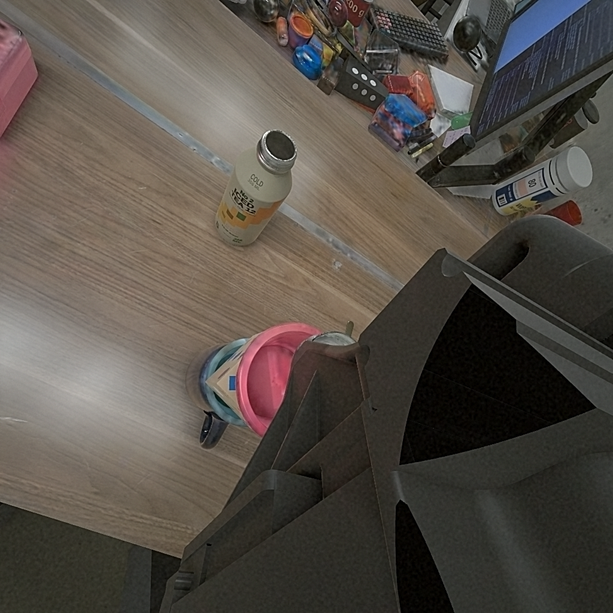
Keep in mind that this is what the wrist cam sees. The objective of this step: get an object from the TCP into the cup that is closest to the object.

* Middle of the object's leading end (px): x=322, y=369
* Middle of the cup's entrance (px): x=297, y=382
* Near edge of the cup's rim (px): x=246, y=381
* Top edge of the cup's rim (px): x=298, y=331
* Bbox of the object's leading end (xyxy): [289, 334, 351, 406]
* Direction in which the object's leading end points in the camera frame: [-0.41, 0.16, 0.90]
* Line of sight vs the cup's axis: 24°
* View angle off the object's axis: 27°
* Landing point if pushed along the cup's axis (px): x=302, y=370
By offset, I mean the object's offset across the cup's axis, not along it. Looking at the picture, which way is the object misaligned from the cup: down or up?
Up
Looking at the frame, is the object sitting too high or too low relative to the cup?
Too high
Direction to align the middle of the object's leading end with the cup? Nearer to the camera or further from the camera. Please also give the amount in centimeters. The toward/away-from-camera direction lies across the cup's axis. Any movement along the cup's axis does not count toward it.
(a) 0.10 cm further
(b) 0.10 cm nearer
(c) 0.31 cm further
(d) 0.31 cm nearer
d
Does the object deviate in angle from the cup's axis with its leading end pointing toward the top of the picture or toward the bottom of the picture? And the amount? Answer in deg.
2° up
